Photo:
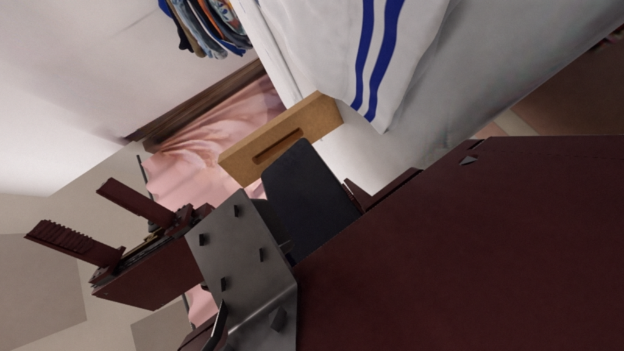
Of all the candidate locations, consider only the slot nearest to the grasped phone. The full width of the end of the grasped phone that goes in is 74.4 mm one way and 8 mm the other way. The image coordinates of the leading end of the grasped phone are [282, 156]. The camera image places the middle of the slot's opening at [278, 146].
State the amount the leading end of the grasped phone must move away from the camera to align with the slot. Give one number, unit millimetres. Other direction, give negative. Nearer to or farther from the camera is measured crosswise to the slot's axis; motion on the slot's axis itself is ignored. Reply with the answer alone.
0.2
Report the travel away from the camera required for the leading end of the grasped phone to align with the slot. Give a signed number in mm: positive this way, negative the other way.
0.2
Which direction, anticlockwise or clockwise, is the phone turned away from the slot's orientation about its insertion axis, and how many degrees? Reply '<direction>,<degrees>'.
anticlockwise,10
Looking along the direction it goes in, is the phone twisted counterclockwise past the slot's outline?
Yes.
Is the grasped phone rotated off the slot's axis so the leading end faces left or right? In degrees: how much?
Left, 1°
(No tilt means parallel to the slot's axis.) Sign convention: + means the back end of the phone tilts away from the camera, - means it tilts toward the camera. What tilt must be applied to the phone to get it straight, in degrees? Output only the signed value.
-9
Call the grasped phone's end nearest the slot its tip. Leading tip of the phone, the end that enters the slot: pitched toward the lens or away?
Toward the lens
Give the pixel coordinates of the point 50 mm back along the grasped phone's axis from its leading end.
[294, 181]
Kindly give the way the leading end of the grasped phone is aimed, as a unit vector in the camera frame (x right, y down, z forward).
[-0.37, -0.60, 0.71]
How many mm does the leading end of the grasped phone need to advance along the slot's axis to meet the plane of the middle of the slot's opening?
Can't tell exactly from this far: about 29 to 56 mm. A closer look would help.
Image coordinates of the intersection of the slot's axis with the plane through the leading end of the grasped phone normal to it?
[282, 156]
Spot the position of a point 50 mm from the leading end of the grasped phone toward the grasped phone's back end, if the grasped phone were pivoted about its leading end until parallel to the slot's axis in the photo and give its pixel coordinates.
[291, 176]
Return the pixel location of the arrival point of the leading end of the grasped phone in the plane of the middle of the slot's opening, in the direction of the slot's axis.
[278, 146]
